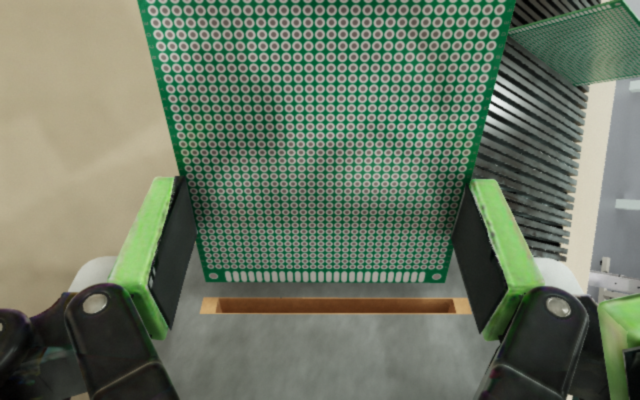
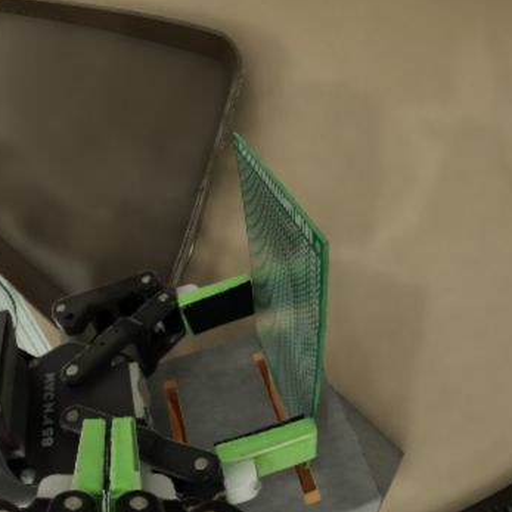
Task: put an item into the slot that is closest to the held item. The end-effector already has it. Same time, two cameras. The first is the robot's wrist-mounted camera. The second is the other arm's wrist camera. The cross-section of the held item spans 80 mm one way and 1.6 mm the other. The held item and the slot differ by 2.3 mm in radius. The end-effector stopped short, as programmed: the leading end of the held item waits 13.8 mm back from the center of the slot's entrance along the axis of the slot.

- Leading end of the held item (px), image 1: (325, 280)
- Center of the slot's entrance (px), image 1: (335, 305)
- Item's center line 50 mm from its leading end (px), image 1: (325, 154)
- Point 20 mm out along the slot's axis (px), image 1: (337, 270)
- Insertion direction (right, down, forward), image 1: [0.00, 0.74, 0.67]
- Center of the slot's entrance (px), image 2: (284, 419)
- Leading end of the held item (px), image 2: (281, 398)
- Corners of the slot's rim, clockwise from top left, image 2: (255, 361), (266, 357), (316, 489), (304, 494)
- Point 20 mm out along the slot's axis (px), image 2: (282, 398)
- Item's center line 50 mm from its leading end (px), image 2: (281, 328)
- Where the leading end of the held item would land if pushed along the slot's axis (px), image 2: (282, 413)
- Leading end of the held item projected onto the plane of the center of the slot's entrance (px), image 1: (324, 304)

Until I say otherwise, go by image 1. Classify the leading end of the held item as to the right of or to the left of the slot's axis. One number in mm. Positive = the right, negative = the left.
-4

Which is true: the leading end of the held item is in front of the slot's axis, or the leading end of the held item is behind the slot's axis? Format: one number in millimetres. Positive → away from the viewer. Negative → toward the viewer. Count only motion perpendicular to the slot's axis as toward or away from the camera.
0

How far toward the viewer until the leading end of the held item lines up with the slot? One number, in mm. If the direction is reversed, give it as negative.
0

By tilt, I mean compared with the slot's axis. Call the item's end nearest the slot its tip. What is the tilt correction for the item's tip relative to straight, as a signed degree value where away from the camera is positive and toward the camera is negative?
+3.9°
